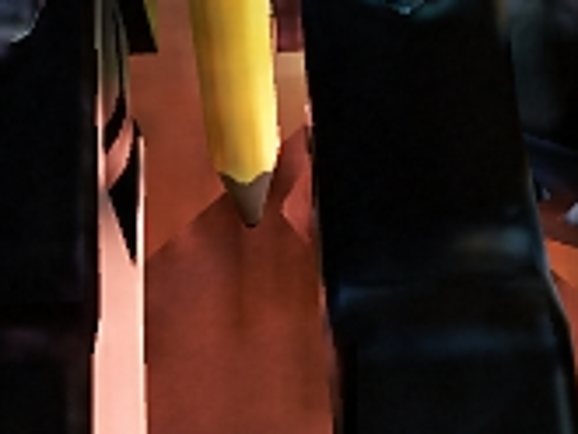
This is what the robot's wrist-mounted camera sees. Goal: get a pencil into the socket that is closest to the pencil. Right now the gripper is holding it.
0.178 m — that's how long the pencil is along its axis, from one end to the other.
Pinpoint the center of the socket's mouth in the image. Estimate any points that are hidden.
(335, 205)
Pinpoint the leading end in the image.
(251, 222)
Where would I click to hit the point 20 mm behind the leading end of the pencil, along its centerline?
(241, 132)
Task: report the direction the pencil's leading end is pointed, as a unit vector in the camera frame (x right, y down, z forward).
[0.10, 0.59, 0.80]
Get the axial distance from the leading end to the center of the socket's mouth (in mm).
1.2 mm
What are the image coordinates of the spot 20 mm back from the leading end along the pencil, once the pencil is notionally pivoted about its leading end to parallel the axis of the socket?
(237, 118)
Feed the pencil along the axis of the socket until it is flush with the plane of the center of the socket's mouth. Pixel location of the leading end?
(252, 228)
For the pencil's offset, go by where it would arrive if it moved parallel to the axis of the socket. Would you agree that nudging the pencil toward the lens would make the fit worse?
Yes
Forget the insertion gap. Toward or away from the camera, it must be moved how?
Away from the camera
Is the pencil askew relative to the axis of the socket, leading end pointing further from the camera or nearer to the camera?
further
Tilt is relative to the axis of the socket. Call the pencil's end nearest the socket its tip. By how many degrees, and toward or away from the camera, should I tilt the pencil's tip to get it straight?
4.9 degrees, toward the camera.
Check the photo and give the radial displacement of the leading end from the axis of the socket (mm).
9.8 mm
